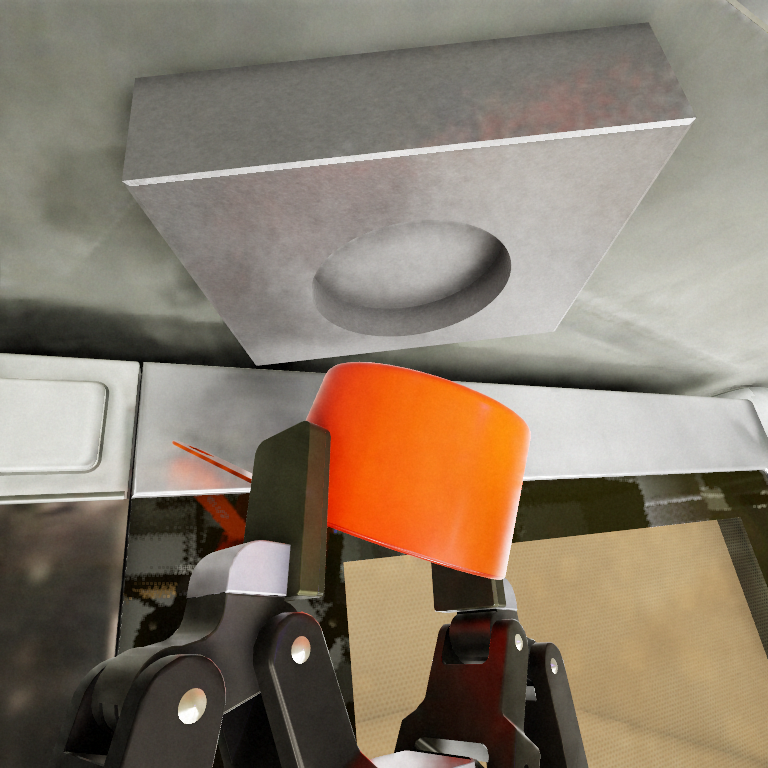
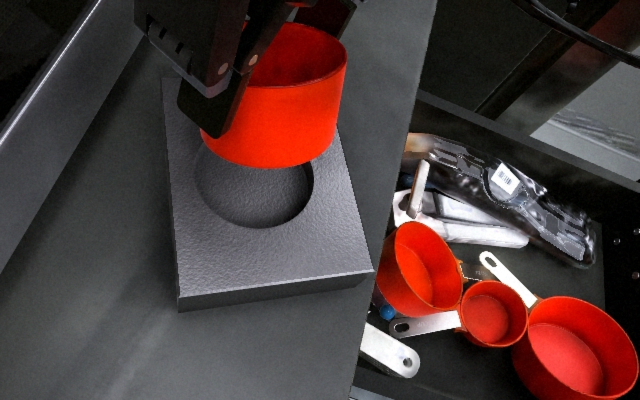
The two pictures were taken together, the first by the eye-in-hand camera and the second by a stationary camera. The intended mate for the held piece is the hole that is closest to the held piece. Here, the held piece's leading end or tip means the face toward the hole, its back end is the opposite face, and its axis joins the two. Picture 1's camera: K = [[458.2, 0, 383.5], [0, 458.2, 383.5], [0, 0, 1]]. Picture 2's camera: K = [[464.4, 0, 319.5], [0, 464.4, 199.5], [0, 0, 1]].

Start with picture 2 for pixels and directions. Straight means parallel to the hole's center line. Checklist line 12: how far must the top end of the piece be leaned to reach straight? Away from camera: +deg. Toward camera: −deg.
-21°
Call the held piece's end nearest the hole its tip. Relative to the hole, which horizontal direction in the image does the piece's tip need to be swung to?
Left
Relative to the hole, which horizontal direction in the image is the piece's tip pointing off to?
Right
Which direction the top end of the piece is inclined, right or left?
It is inclined to the left.
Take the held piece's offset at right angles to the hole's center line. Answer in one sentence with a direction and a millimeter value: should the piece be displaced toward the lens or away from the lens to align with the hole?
It should be displaced 1 mm toward the lens.
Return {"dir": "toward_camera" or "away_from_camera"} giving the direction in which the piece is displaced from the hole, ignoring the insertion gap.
{"dir": "away_from_camera"}
